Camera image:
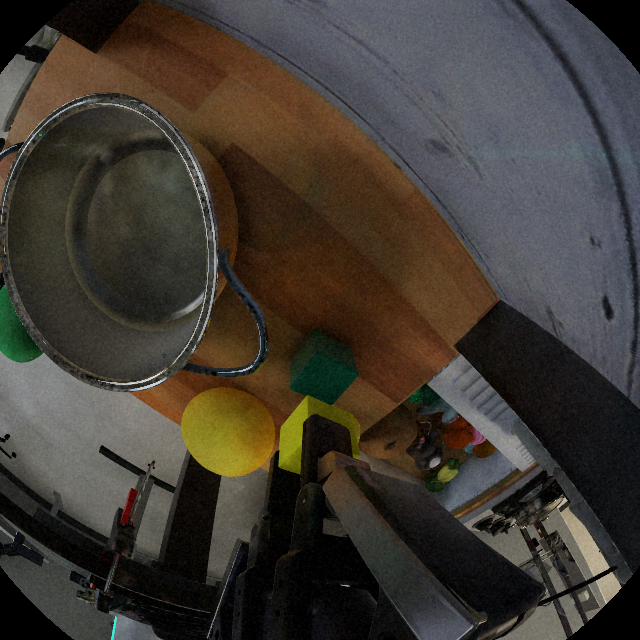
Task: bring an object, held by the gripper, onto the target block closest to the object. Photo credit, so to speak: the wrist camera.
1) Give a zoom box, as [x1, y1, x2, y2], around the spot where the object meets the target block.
[270, 320, 400, 450]
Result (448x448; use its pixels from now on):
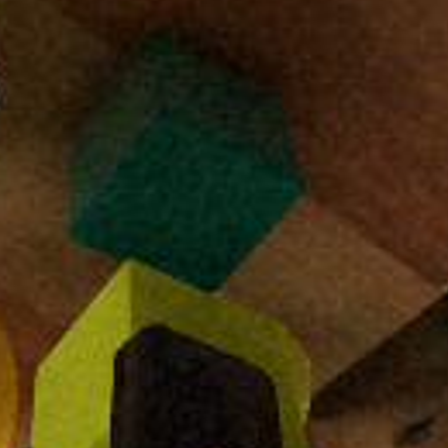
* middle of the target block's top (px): (187, 215)
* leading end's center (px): (159, 347)
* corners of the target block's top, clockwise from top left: (160, 111), (312, 188), (210, 303), (63, 239)
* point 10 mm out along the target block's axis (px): (192, 255)
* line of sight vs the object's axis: 46 degrees
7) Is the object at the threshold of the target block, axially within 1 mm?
no
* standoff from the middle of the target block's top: 1.60 cm
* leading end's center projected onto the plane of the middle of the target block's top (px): (154, 281)
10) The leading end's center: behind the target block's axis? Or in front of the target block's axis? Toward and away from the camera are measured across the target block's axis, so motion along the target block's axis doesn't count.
behind
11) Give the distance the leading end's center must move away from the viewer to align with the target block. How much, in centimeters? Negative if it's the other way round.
-1.38
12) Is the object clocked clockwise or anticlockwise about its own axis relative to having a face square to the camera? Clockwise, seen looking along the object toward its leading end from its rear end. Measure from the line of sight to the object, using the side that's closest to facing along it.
clockwise
